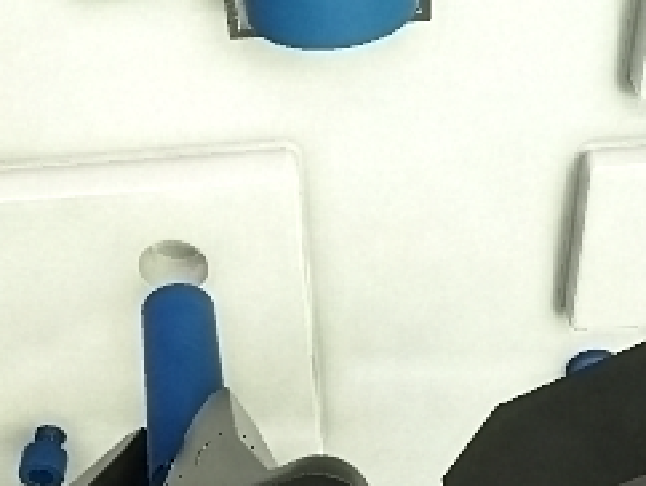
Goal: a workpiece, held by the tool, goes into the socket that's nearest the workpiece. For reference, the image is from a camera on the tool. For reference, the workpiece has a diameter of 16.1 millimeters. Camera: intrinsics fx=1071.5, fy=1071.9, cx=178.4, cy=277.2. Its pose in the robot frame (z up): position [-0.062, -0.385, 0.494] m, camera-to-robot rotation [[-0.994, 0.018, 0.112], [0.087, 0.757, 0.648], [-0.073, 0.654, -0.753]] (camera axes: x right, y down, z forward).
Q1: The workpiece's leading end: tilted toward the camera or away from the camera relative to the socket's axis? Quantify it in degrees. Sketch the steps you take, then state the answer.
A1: If it were straight, the workpiece would be seen about 43° from end-on
It's seen about 42° from end-on
Its rear end leans 43 - 42 = 1° toward the camera, so its leading end points away from the camera
=> 1 degree away
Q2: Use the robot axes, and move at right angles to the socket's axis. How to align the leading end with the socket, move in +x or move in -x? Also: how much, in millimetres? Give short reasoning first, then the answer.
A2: Move right ≈ -2.2 mm, along [-0.98, 0.17, 0.00]
Move away from the camera ≈ 6.1 mm, along [0.17, 0.98, 0.00]
x: -2.2 × -0.98 + 6.1 × 0.17 = 3.2 mm
=> 3.2 mm +x
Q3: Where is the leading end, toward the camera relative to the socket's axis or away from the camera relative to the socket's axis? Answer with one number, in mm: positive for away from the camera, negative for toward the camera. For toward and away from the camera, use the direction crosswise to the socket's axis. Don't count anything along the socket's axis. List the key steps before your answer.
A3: Leading end at (177, 309), socket at (173, 268)
Gap along the axis ≈ 20.8 mm
Pushed straight in, it lands at (184, 249)
Its miss has a component of 19.6 px toward the camera
Scale that way ≈ 3.21 px/mm
Offset = 19.6 / 3.21 = 6.1 mm
=> -6.1
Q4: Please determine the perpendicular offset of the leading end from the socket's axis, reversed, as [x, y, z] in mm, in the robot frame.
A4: [3.2, 5.6, 0.0]
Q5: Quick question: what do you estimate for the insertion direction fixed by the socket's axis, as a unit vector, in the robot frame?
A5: [0.00, 0.00, -1.00]
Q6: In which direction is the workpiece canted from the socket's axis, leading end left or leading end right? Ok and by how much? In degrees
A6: 7 degrees left
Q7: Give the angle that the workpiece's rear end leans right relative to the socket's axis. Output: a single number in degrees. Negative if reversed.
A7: 7
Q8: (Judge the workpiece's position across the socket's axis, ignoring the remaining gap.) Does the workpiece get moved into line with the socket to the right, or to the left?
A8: left
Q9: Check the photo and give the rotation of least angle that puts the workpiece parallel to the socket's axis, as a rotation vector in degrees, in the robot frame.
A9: [0, 8, 0]
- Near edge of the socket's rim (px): (176, 241)
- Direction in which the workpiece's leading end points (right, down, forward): [-0.06, -0.64, 0.76]
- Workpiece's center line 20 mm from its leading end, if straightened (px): (170, 374)
